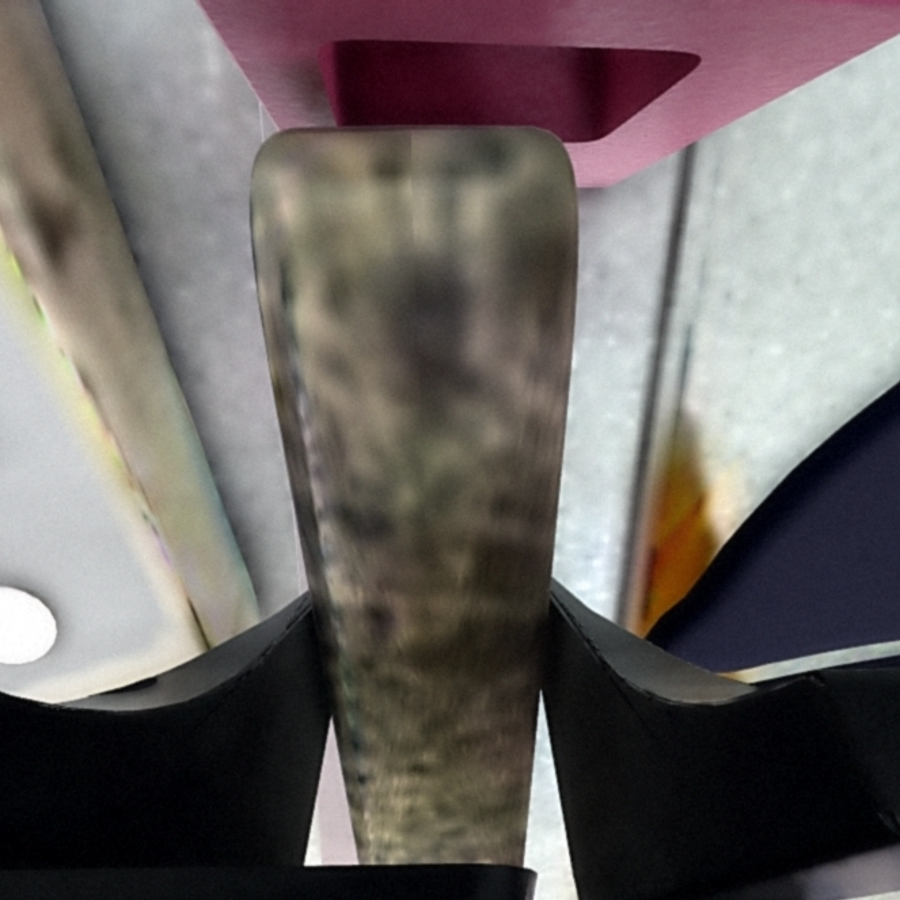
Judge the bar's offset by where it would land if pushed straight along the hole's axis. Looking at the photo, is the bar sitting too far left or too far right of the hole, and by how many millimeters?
Too far left, 12.2 mm

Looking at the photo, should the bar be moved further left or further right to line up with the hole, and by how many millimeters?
Further right, 12.2 mm

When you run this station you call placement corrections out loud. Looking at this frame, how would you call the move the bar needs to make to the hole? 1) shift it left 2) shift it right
2

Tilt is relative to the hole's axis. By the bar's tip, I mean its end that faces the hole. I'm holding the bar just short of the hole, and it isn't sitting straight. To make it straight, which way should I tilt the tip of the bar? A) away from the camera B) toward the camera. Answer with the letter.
A

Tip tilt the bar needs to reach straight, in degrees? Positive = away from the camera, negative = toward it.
+8.8°

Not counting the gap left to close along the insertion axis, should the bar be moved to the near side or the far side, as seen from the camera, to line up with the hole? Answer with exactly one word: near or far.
far
